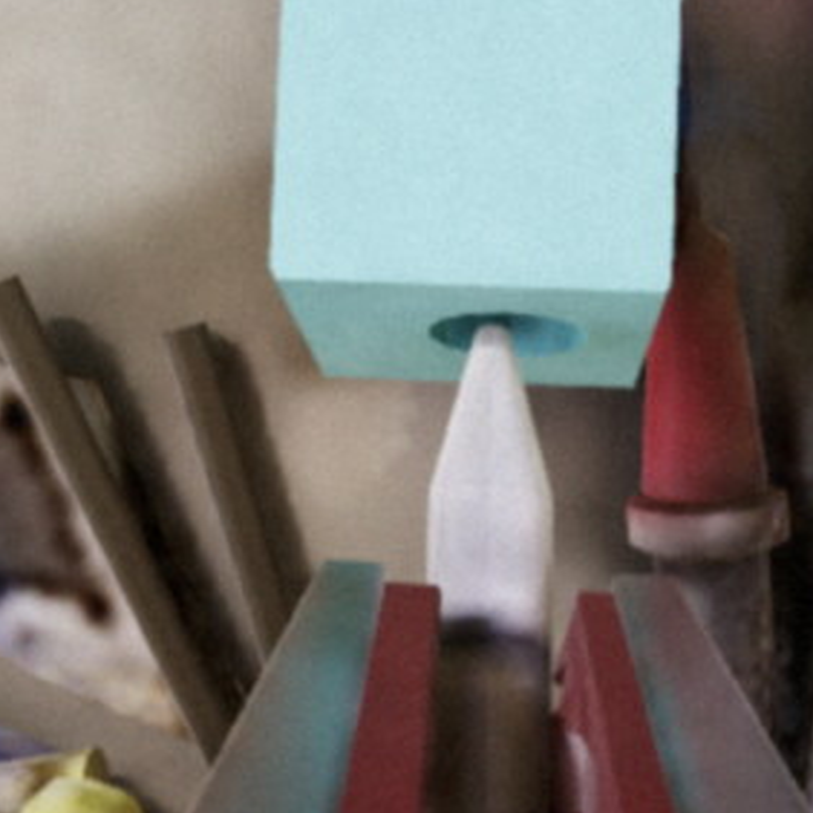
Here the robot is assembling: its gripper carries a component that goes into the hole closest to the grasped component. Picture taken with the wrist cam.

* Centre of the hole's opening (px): [507, 335]
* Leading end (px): [493, 327]
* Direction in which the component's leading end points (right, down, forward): [0.02, -0.99, 0.13]
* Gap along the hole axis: 0 mm
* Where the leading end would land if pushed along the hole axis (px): [493, 320]
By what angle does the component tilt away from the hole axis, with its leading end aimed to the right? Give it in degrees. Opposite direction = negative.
-1
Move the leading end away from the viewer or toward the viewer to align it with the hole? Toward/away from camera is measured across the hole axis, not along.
Away
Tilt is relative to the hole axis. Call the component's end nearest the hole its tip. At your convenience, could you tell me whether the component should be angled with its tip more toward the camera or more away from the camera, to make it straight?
Toward
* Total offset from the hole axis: 3 mm
